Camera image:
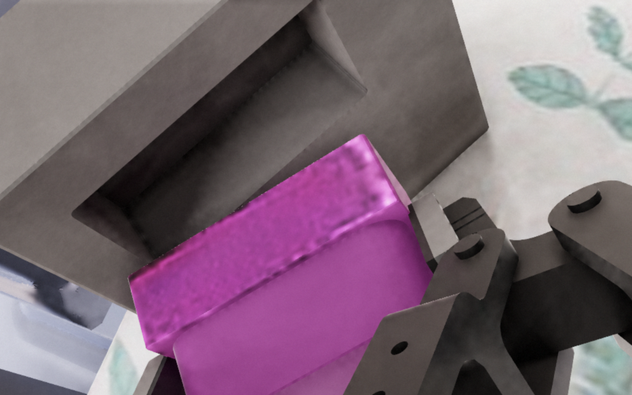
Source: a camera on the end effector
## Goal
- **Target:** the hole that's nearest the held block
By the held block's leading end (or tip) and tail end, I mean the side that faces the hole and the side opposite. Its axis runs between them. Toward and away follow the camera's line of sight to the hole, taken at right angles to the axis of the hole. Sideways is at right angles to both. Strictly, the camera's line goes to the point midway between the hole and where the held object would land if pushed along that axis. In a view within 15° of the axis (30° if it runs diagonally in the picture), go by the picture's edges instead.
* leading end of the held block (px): (272, 232)
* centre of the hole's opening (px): (233, 147)
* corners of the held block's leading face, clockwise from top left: (125, 277), (363, 131), (406, 192), (200, 314)
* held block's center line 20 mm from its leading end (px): (301, 302)
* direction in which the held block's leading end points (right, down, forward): [-0.36, -0.78, 0.52]
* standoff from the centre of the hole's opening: 11.1 mm
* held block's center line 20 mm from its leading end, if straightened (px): (318, 290)

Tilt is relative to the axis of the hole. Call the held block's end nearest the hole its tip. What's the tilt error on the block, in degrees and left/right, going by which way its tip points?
14° right

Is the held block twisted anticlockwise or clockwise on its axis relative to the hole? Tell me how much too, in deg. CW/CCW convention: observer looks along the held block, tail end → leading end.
3 degrees anticlockwise

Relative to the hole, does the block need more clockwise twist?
Yes.

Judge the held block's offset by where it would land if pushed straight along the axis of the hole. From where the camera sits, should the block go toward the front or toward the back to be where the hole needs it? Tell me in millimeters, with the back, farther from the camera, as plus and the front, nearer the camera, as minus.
-20.5 mm
